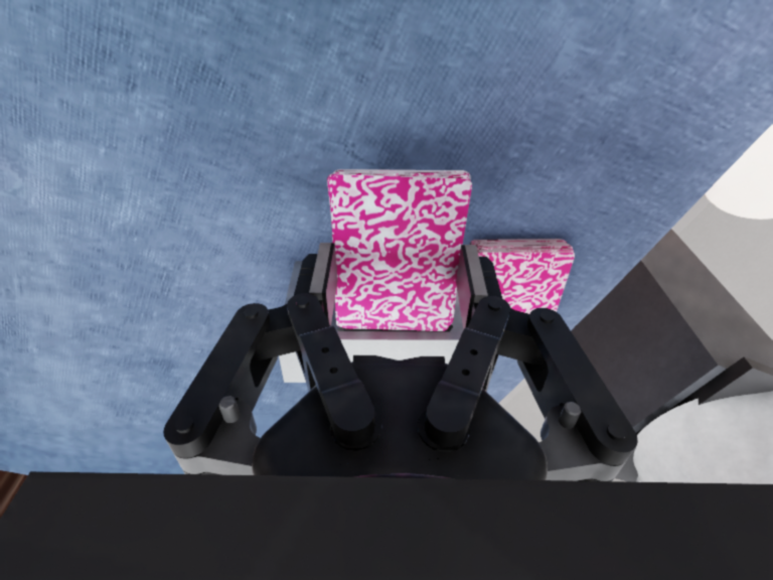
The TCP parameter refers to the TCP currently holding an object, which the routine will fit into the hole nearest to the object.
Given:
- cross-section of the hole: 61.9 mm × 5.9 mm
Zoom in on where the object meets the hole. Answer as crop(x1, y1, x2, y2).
crop(280, 110, 530, 360)
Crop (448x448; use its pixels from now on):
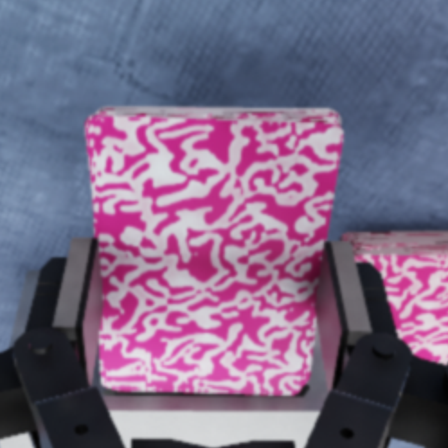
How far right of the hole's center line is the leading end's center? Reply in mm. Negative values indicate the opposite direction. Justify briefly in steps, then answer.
Leading end at (205, 389), hole at (206, 389)
Gap along the axis ≈ 0.7 mm
Pushed straight in, it lands at (205, 390)
Its miss has a component of 0.5 px left
Scale that way ≈ 3.37 px/mm
Offset = 0.5 / 3.37 = 0.1 mm
So: -0.1
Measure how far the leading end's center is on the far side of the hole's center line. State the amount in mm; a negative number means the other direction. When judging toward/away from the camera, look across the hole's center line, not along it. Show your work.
Leading end at (205, 389), hole at (206, 389)
Gap along the axis ≈ 0.7 mm
Pushed straight in, it lands at (205, 390)
Its miss has a component of 1.2 px closer to the camera
Scale that way ≈ 2.37 px/mm
Offset = 1.2 / 2.37 = 0.5 mm
So: -0.5
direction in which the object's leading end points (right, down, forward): [-0.01, 0.76, 0.65]
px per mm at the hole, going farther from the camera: 2.4
